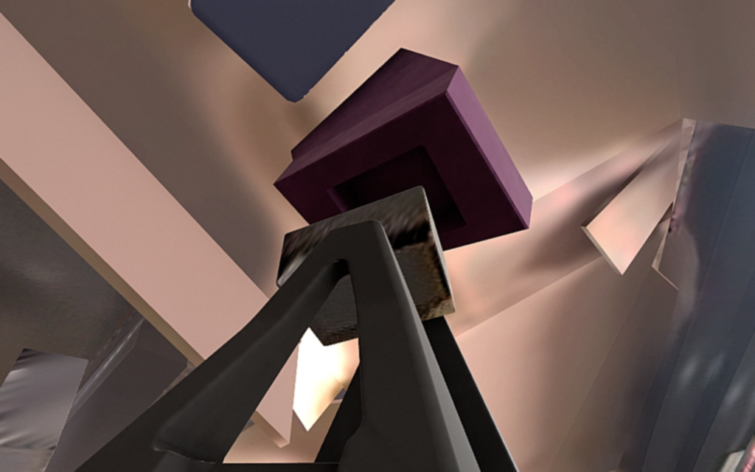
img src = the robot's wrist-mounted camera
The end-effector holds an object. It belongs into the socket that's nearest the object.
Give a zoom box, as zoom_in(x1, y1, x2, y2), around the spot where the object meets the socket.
zoom_in(180, 50, 480, 350)
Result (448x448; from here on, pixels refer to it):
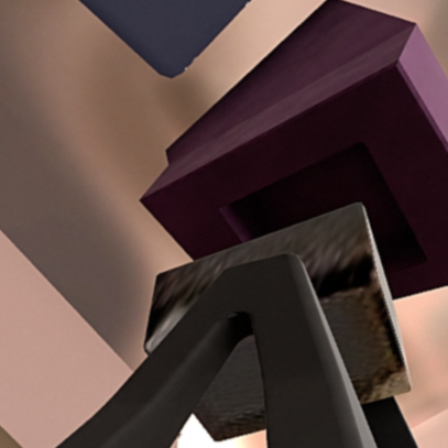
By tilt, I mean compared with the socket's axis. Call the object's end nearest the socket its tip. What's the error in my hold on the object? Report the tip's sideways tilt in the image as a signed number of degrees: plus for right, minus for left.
-18.2°
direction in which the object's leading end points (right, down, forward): [-0.02, -0.67, 0.74]
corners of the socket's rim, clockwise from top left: (211, 210), (361, 140), (439, 258), (289, 303)
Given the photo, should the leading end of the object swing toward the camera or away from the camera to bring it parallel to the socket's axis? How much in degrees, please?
9.4° toward
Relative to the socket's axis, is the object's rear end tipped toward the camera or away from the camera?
toward
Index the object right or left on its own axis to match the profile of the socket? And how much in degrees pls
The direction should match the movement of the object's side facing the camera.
13.9° left
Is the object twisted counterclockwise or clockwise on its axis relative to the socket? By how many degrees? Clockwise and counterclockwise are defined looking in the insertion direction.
13.9° clockwise
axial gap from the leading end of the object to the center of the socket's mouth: 27.6 mm
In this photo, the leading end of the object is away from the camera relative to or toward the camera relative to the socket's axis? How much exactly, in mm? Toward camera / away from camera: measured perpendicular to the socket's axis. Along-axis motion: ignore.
6.0 mm toward
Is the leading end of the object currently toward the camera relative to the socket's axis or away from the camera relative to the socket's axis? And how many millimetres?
6.0 mm toward
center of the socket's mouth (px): (320, 233)
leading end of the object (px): (281, 294)
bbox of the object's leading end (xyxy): [157, 199, 396, 368]
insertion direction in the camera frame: [0.32, -0.67, 0.67]
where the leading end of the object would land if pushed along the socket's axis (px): (321, 213)
